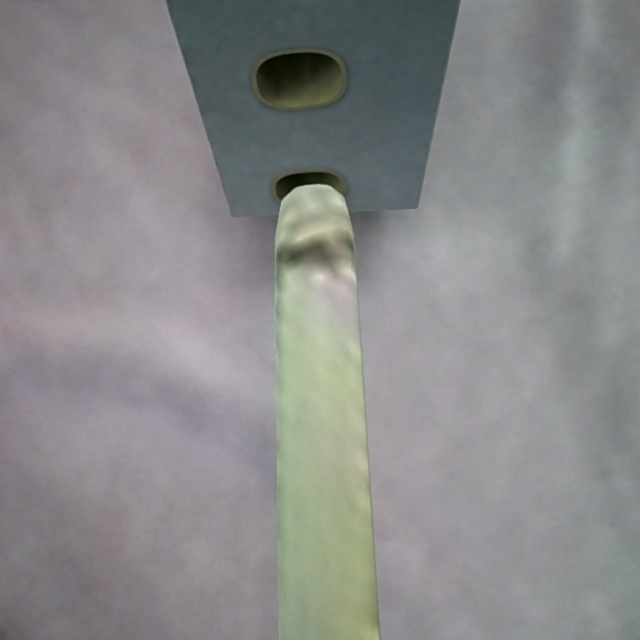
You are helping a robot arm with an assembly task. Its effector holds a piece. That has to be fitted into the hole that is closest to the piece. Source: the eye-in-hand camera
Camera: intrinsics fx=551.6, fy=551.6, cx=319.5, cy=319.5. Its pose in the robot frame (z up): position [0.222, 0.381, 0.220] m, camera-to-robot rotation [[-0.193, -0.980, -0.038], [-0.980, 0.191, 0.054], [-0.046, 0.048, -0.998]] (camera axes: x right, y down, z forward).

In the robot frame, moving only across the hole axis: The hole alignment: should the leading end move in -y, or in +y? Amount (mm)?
+y, 2.7 mm
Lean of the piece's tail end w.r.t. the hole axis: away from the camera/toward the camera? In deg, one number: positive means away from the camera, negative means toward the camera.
5
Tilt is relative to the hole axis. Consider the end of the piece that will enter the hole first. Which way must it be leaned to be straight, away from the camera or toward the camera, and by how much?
Away from the camera, 5°
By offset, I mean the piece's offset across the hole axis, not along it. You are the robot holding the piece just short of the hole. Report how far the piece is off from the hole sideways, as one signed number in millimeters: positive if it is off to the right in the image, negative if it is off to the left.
+2.3 mm
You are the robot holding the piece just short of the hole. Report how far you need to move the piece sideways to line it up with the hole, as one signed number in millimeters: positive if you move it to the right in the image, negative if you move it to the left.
-2.3 mm
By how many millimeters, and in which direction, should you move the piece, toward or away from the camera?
2.9 mm away from the camera
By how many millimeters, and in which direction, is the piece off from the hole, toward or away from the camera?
2.9 mm toward the camera
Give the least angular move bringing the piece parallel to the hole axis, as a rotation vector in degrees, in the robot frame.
[1, 5, 0]
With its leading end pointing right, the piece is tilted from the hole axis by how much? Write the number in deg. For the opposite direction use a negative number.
-1
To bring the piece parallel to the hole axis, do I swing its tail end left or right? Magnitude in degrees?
left, 1°
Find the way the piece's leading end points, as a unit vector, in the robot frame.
[0.92, -0.13, -0.38]
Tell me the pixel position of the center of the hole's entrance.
[299, 81]
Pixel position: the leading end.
[312, 193]
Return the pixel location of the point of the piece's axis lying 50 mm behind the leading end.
[323, 459]
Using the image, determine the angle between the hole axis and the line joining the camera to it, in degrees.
42°
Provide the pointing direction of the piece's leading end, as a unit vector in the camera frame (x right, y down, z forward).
[-0.04, -0.94, 0.33]
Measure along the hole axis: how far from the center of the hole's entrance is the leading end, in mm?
33.1 mm
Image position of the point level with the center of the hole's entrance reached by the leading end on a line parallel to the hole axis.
[309, 70]
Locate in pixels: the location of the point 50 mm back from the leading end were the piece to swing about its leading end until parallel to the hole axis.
[320, 454]
